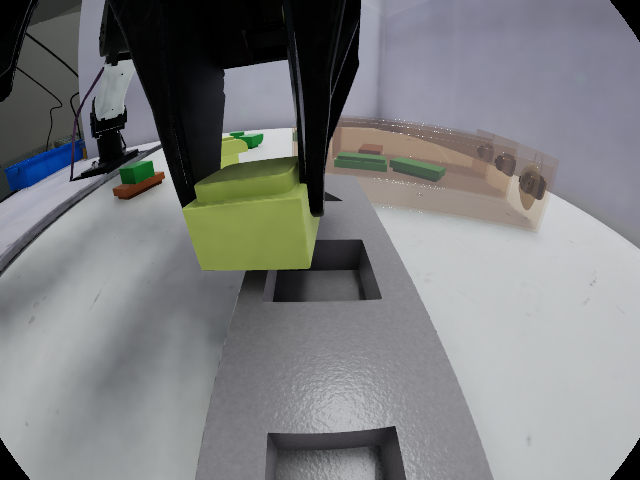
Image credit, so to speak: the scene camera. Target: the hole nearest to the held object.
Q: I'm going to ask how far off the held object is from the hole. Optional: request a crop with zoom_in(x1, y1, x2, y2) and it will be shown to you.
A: zoom_in(60, 80, 450, 470)
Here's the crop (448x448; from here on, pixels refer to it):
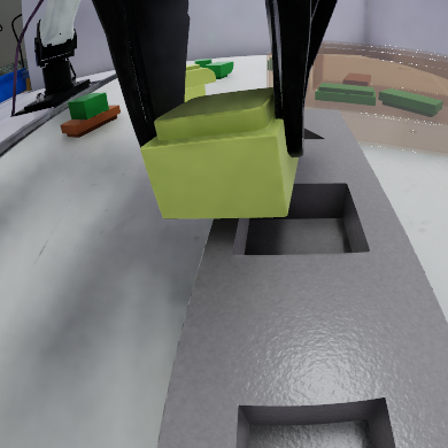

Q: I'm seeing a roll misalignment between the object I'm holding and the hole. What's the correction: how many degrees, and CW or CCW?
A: 7° CCW

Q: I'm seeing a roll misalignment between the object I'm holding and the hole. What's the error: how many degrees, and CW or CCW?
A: 7° CW

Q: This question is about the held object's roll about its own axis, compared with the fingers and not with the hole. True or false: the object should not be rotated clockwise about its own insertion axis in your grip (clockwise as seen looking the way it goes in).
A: True

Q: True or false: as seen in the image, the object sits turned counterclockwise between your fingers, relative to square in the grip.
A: False

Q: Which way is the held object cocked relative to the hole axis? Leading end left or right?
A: Right

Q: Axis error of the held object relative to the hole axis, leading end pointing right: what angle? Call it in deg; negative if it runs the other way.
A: 6

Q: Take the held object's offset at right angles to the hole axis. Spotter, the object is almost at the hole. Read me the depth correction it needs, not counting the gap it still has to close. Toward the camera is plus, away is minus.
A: +4.5 mm

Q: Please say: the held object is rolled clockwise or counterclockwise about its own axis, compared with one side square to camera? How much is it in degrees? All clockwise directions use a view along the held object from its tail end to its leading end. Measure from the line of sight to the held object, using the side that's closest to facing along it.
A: Clockwise, 21 degrees

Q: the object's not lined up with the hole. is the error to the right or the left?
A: to the left

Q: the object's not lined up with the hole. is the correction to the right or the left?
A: to the right

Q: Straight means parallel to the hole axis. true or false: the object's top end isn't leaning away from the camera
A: false

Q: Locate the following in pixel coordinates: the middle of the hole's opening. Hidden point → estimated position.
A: [299, 213]

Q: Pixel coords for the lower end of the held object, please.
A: [236, 186]

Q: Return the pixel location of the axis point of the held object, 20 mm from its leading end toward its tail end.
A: [223, 116]

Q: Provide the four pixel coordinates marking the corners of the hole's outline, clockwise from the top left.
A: [246, 184], [346, 183], [370, 251], [231, 254]

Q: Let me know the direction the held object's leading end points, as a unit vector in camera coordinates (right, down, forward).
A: [0.09, 0.88, 0.46]

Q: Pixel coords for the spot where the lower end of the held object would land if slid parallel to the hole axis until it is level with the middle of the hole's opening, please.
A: [239, 207]

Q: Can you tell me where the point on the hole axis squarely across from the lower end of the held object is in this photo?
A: [299, 191]
